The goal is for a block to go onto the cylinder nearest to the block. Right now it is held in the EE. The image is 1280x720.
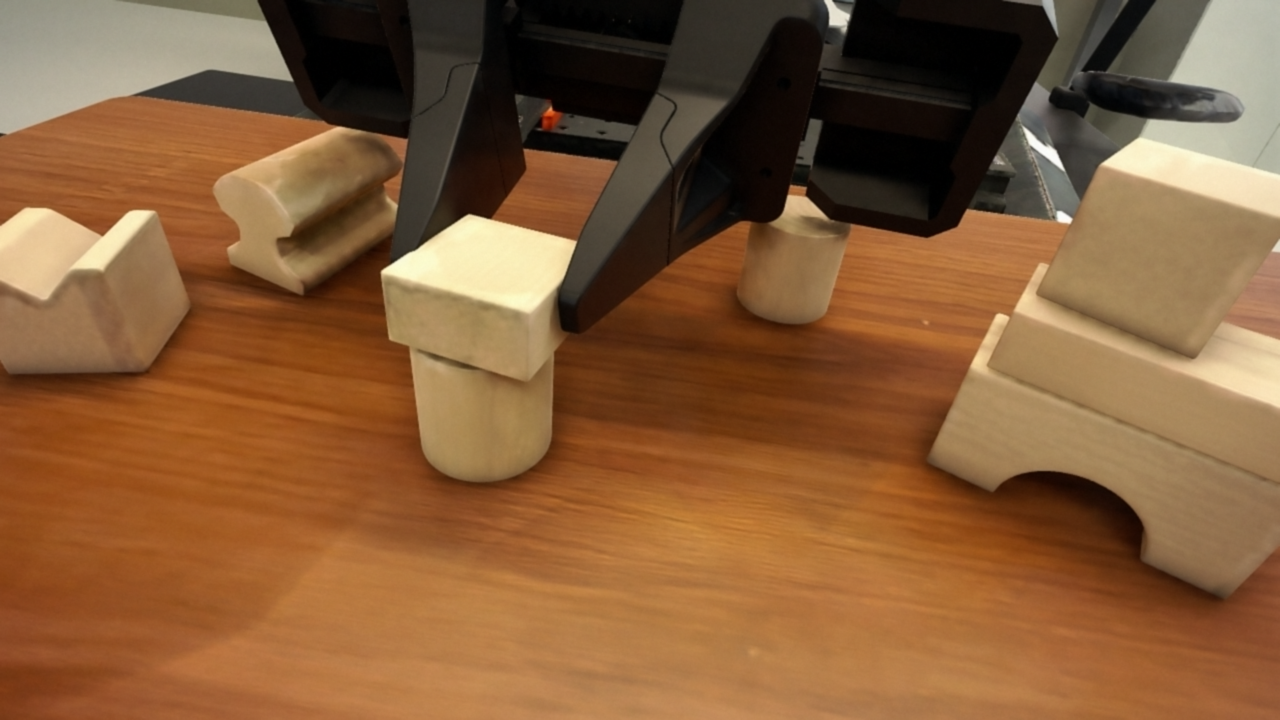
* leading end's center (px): (496, 324)
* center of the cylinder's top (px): (482, 326)
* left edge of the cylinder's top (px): (407, 329)
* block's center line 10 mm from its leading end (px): (495, 280)
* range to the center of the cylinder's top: 14.2 cm
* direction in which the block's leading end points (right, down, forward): [-0.10, 0.81, 0.57]
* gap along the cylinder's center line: 2.1 mm
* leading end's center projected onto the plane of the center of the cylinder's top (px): (496, 332)
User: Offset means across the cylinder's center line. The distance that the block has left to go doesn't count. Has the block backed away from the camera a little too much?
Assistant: No
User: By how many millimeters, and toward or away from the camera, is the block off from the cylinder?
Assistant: 2.5 mm toward the camera.
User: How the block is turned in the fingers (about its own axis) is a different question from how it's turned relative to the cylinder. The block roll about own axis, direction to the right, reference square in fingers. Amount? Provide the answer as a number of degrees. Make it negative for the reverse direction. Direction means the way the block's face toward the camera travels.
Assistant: -6
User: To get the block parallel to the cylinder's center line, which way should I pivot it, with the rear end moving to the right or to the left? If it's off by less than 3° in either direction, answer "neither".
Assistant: neither
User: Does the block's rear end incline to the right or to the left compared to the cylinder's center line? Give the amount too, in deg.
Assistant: right, 1°
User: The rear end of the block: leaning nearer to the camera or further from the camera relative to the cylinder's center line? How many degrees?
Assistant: further, 1°
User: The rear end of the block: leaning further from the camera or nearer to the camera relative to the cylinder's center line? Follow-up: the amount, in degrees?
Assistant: further, 1°
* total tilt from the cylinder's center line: 1°
